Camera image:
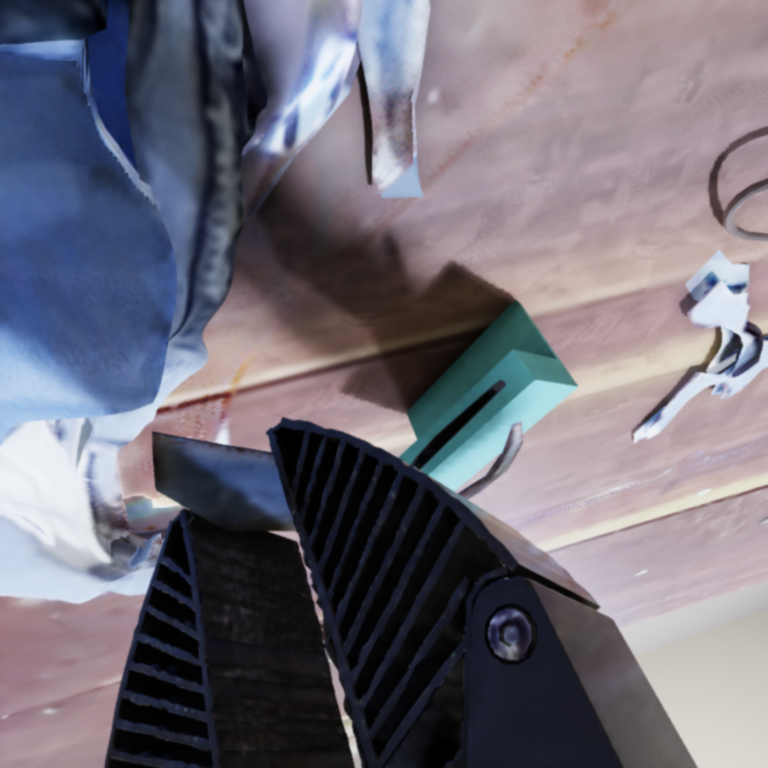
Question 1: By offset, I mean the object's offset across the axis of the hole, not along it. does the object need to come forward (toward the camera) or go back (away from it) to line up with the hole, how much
back, 13 mm

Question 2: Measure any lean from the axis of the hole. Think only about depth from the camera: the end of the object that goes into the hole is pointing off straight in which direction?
Away from the camera

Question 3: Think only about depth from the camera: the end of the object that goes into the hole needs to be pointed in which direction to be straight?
Toward the camera

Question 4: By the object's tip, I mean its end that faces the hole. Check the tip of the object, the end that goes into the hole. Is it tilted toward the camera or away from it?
Away from it

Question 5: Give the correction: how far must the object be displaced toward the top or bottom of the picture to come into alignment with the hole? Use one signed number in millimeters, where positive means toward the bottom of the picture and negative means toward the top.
-18 mm

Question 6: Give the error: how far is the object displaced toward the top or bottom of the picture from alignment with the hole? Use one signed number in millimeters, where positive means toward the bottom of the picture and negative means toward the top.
+18 mm

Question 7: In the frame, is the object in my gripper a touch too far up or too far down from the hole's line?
down

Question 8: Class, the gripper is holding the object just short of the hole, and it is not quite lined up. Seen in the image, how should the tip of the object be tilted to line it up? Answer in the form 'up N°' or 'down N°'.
up 5°

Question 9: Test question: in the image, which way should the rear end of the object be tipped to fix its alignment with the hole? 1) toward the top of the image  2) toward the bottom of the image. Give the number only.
2
